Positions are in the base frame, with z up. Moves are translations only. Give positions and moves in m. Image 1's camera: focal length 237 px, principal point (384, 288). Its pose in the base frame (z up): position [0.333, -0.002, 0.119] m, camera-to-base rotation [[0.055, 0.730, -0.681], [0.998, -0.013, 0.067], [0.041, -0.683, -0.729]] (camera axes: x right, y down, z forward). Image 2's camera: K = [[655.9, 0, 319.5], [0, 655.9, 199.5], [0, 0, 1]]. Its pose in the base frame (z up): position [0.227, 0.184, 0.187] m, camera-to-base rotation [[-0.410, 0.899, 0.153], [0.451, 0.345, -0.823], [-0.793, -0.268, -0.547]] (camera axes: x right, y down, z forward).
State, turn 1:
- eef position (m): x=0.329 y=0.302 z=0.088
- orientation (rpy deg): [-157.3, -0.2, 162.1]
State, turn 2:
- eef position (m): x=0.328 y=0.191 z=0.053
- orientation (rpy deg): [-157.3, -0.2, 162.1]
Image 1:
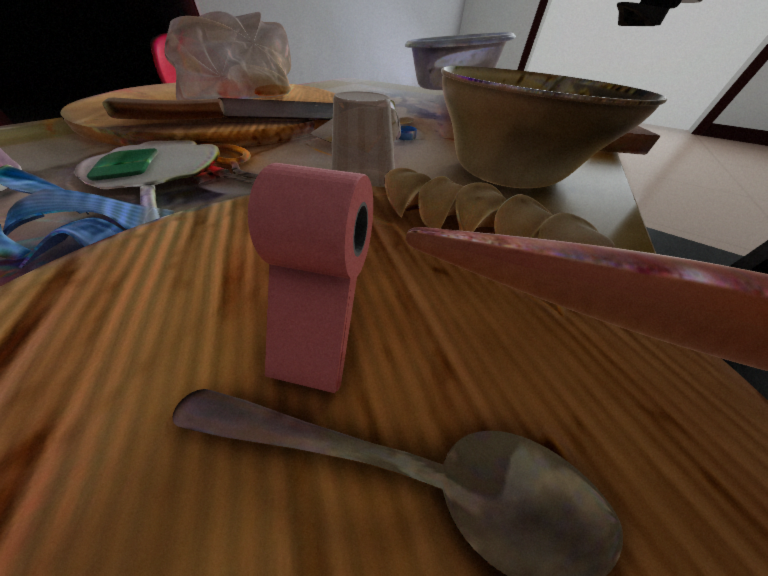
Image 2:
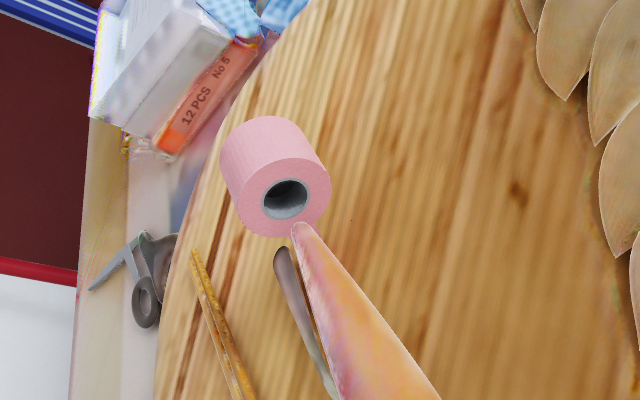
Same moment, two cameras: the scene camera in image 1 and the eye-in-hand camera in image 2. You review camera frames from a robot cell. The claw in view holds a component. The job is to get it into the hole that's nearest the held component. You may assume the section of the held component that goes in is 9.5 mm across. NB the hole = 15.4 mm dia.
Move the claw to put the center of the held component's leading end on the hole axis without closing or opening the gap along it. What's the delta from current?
x=0.000 y=0.000 z=-0.001
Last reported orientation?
[-157.3, -0.2, 162.1]
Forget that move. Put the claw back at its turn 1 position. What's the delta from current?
x=0.001 y=0.111 z=0.035
